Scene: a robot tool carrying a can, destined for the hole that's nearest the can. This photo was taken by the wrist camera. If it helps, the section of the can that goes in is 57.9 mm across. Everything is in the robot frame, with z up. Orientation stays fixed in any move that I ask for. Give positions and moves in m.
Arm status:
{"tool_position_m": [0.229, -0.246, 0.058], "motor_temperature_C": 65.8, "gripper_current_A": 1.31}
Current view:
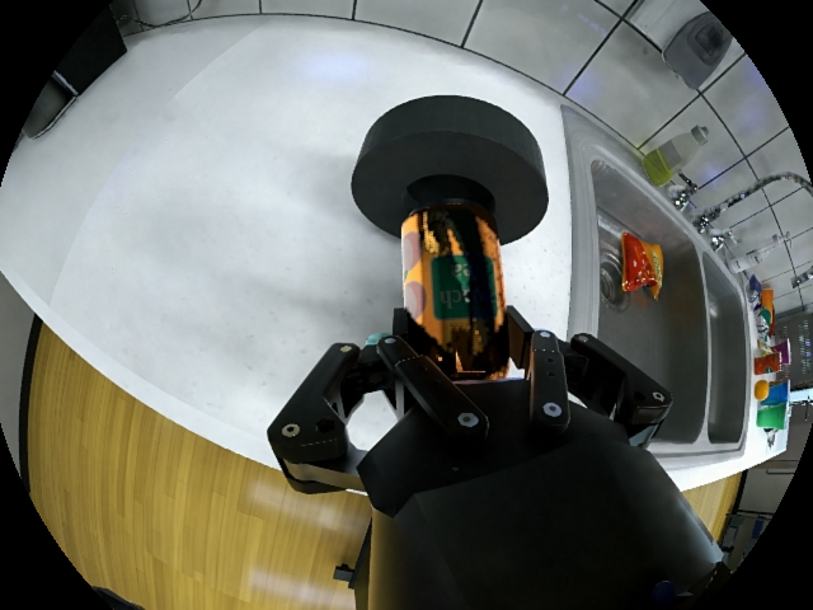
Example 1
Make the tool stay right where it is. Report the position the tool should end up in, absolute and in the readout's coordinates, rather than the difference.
[0.229, -0.246, 0.058]
